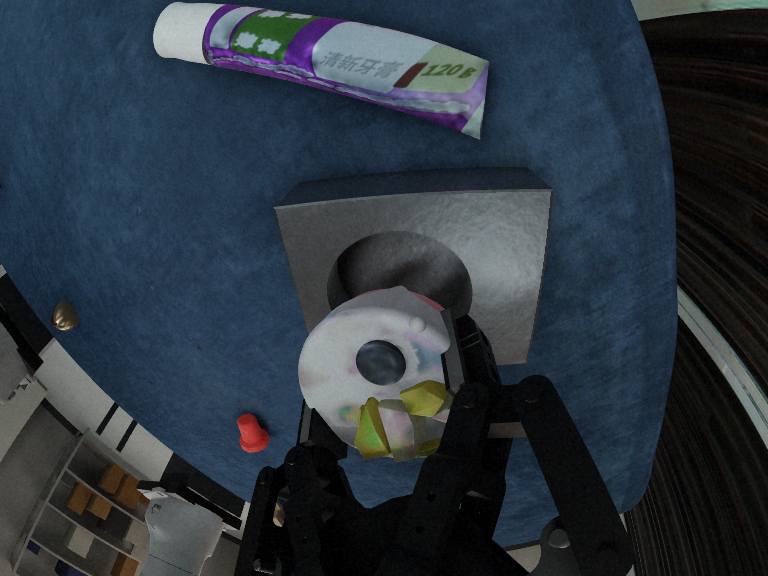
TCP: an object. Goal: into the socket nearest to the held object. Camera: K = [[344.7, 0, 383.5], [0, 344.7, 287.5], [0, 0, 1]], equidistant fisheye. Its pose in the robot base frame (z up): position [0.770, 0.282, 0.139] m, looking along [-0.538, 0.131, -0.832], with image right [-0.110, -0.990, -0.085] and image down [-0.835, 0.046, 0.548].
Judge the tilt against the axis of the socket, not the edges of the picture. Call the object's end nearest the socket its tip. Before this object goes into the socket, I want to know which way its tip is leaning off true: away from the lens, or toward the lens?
Away from the lens

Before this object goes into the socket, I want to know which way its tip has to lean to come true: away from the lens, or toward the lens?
Toward the lens

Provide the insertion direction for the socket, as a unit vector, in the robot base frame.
[0.00, 0.00, -1.00]

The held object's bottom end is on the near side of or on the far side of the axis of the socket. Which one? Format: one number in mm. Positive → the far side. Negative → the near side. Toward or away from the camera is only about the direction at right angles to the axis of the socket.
15.3

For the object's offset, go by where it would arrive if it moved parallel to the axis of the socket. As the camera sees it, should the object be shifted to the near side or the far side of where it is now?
the near side

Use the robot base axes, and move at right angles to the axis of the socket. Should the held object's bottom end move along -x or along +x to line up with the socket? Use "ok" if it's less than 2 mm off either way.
+x

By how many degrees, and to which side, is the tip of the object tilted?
10.4° to the right

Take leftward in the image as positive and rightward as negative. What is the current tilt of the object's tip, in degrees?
-10.4°
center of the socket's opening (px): (399, 298)
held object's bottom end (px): (396, 358)
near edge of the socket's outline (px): (404, 231)
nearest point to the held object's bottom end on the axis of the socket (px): (396, 332)
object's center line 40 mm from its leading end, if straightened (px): (389, 431)
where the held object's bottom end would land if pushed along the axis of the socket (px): (399, 323)
